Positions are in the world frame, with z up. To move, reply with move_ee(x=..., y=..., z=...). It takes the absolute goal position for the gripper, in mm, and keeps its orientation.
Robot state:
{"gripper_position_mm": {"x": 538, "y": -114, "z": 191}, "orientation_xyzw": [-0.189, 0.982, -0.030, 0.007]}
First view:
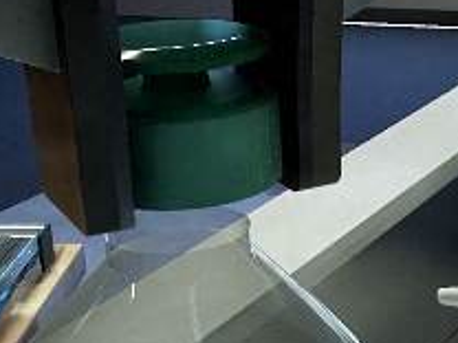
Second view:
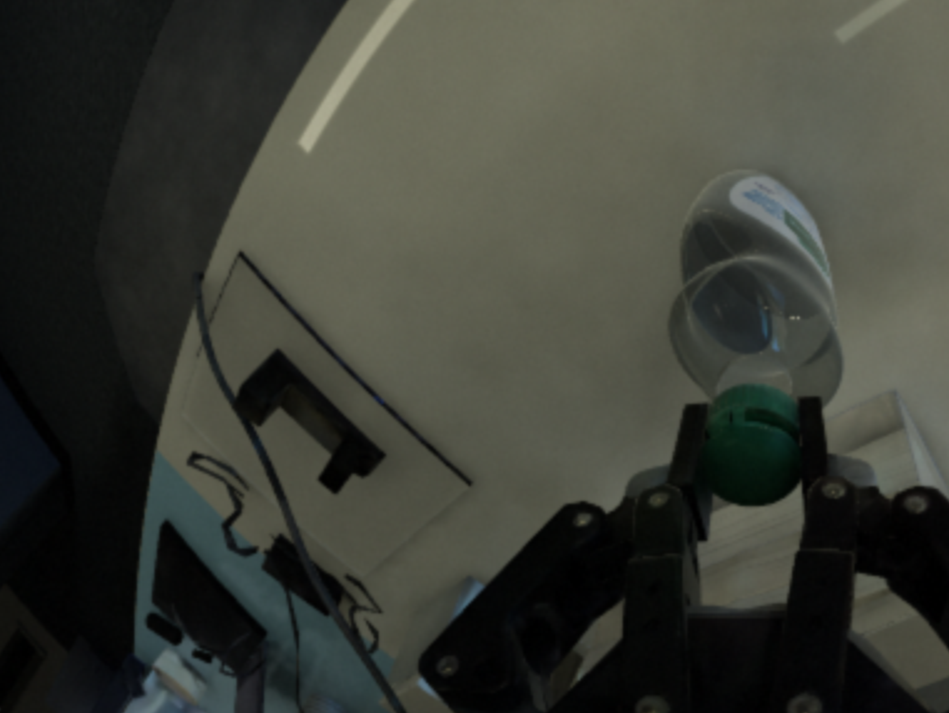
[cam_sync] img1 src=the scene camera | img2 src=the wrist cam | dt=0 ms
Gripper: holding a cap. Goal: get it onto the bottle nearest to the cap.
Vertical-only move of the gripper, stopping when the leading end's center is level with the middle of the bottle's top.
move_ee(x=538, y=-114, z=177)

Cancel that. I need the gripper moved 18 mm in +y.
move_ee(x=538, y=-96, z=191)

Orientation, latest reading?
[-0.189, 0.982, -0.030, 0.007]
